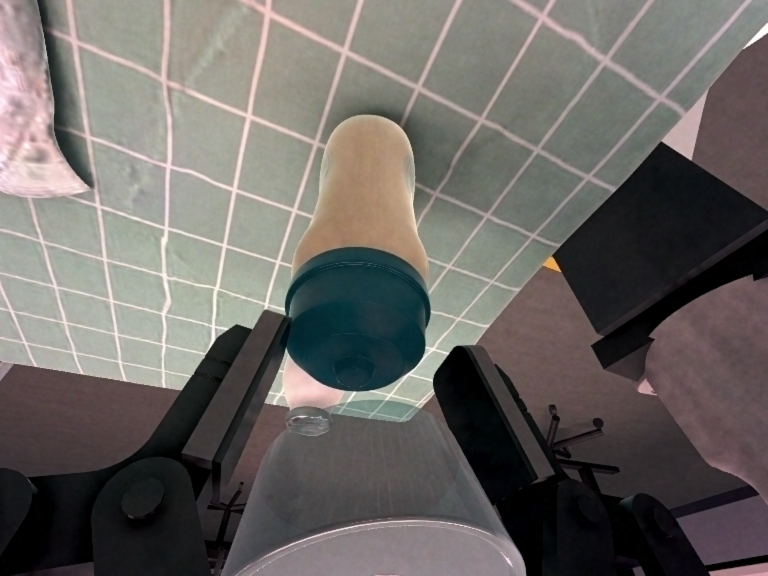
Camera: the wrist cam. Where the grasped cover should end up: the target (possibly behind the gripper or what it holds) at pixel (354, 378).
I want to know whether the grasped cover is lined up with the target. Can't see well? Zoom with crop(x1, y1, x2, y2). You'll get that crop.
crop(210, 226, 560, 576)
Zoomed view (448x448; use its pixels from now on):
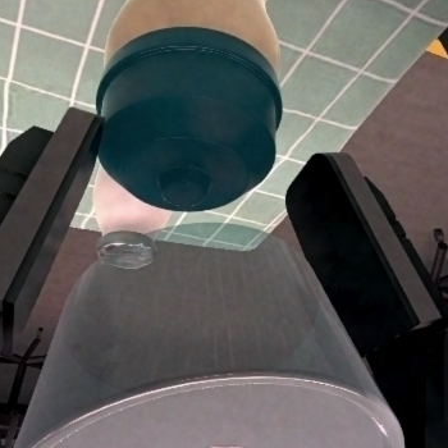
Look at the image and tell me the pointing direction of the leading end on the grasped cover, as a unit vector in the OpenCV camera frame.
[-0.13, -0.43, 0.89]
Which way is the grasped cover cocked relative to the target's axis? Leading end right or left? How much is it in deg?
6 degrees left
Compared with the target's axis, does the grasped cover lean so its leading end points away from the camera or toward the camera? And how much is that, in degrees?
19 degrees away
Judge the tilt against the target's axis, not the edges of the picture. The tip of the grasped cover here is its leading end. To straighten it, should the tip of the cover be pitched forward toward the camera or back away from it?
The tip should be pitched forward toward the camera.
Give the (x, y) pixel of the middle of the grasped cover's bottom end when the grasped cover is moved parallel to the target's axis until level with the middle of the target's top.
x=199, y=201
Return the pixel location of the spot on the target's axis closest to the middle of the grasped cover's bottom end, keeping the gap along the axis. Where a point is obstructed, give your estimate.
x=177, y=315
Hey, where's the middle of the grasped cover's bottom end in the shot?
x=195, y=320
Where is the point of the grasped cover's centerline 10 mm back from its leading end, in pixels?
x=200, y=375
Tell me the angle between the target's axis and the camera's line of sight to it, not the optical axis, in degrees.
59
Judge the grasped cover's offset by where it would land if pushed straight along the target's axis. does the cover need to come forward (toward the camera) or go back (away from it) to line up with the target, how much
forward, 2 mm
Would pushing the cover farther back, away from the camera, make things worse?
Yes
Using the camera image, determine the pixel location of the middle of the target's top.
x=184, y=195
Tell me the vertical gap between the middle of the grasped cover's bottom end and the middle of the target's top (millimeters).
25
